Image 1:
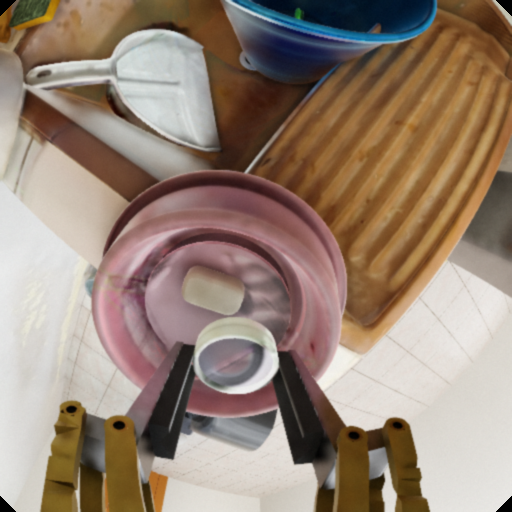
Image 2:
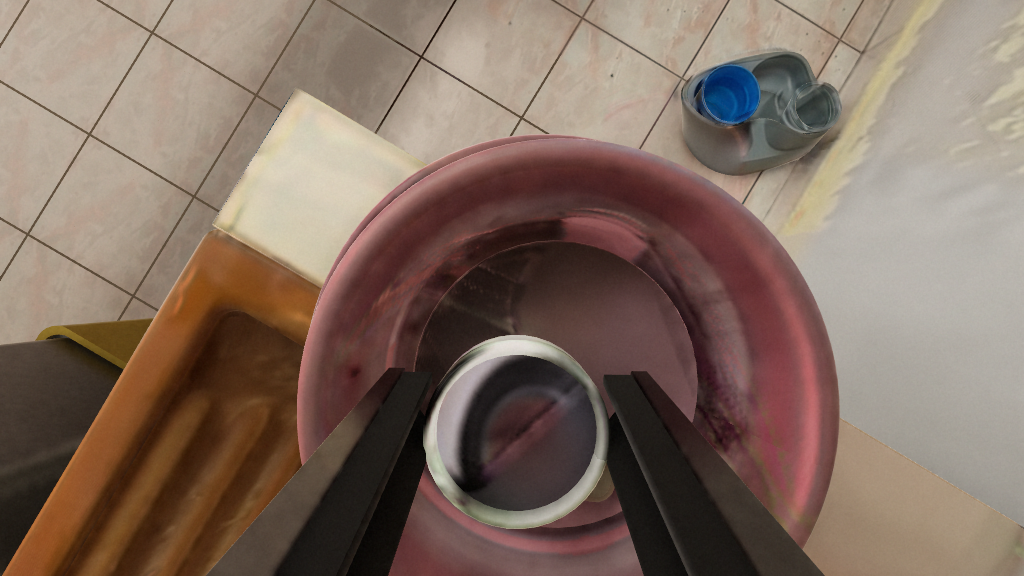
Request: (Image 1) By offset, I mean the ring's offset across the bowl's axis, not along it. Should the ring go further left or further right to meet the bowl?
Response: left
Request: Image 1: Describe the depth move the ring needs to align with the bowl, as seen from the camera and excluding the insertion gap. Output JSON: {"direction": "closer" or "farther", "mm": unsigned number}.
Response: {"direction": "farther", "mm": 3.8}
